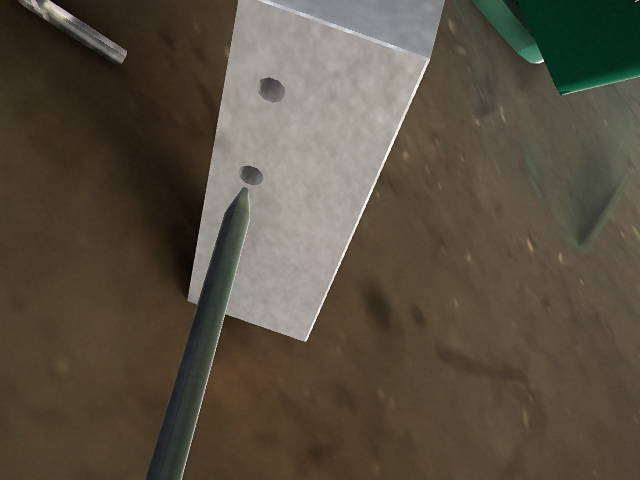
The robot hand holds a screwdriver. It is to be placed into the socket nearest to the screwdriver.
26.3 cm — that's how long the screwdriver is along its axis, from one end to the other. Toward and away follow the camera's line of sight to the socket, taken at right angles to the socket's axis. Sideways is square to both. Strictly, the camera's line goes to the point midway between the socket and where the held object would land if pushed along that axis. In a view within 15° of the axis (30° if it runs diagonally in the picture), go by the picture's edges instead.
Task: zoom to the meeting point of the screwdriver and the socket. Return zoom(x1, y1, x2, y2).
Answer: zoom(160, 130, 320, 290)
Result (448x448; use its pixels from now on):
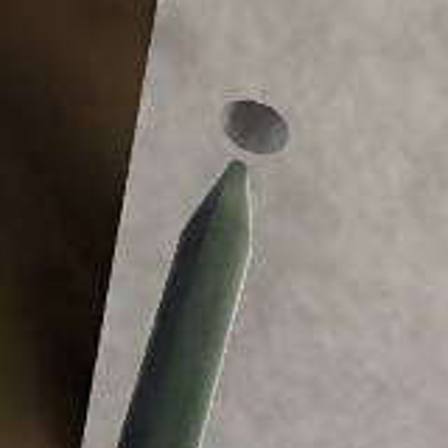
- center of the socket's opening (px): [254, 127]
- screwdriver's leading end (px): [237, 168]
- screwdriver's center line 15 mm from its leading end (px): [202, 292]
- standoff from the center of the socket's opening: 7 mm
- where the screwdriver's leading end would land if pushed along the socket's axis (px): [263, 110]
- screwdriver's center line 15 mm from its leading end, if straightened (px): [180, 296]
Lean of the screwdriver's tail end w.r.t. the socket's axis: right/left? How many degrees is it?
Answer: 6 degrees right
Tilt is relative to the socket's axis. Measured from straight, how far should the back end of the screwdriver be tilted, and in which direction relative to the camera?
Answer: 5°, away from the camera
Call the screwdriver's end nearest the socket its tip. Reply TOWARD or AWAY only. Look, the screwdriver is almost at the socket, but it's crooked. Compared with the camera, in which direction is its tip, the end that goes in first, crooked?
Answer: AWAY
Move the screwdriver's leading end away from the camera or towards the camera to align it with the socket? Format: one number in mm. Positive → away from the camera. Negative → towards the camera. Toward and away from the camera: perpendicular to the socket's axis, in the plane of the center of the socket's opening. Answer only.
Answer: 2
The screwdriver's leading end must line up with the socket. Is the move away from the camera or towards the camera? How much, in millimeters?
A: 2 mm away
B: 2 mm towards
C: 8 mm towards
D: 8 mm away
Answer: A
